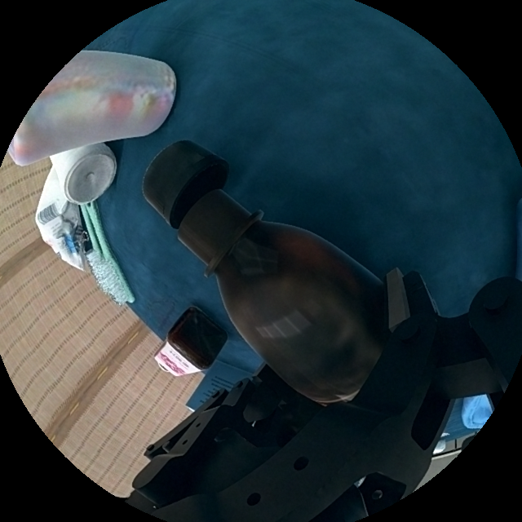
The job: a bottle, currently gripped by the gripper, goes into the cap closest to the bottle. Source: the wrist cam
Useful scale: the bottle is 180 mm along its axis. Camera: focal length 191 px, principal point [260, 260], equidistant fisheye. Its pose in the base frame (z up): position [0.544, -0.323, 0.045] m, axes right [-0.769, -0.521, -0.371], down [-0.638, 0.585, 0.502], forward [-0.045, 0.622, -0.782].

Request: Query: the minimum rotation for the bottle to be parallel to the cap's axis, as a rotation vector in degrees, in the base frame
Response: [0, 0, 1]
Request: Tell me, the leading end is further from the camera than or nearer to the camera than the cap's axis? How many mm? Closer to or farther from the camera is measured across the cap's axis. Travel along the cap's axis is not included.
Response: further, 4.3 mm
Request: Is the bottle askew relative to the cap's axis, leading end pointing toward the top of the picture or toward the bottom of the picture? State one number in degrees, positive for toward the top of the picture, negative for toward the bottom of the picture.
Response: 1
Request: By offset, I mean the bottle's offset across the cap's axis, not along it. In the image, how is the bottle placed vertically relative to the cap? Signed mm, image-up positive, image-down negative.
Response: -5.7 mm
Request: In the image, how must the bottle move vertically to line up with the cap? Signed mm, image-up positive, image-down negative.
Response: +5.7 mm
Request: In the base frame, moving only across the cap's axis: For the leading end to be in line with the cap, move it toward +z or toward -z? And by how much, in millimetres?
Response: 0.0 mm
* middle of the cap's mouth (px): [201, 196]
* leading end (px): [201, 215]
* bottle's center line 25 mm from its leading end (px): [249, 257]
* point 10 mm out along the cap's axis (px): [221, 212]
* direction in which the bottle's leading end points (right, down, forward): [-0.75, -0.66, -0.05]
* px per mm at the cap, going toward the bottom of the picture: 2.7
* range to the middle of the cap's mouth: 7.3 cm
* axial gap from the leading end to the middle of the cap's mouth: 3.2 mm
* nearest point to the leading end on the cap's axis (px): [207, 201]
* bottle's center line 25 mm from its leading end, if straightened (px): [250, 256]
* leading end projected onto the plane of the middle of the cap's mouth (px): [195, 210]
